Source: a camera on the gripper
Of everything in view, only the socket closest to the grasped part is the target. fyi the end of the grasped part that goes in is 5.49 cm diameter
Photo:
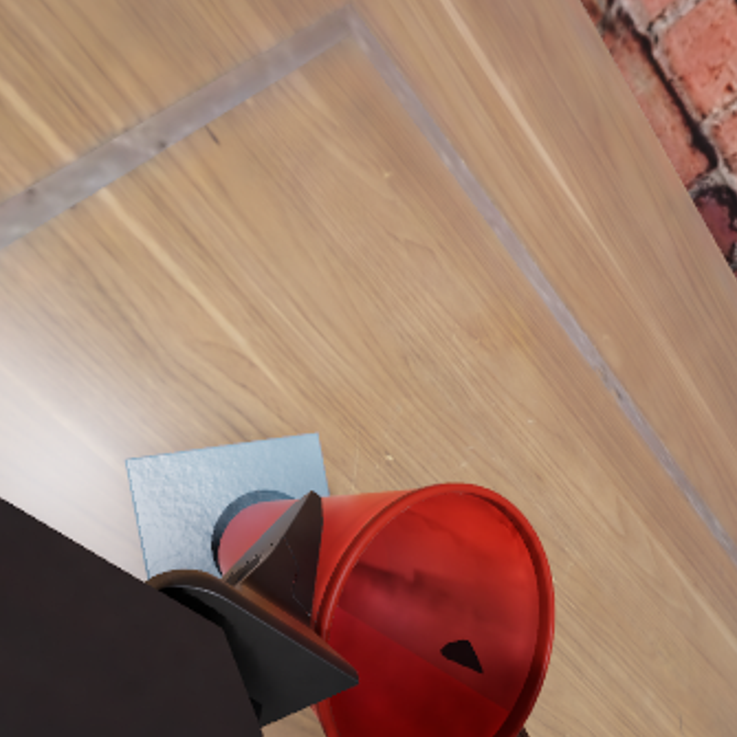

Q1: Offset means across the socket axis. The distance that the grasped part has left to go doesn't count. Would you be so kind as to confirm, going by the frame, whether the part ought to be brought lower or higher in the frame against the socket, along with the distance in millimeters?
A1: Higher, 3 mm
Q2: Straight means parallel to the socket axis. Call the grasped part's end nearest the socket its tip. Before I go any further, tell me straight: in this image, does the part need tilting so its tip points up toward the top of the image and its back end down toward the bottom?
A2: No
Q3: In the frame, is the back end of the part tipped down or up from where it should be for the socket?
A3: down
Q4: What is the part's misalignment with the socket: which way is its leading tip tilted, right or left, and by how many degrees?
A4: Left, 6 degrees
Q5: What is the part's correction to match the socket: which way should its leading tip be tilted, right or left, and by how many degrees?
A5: Right, 6 degrees
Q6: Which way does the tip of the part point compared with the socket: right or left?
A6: Left
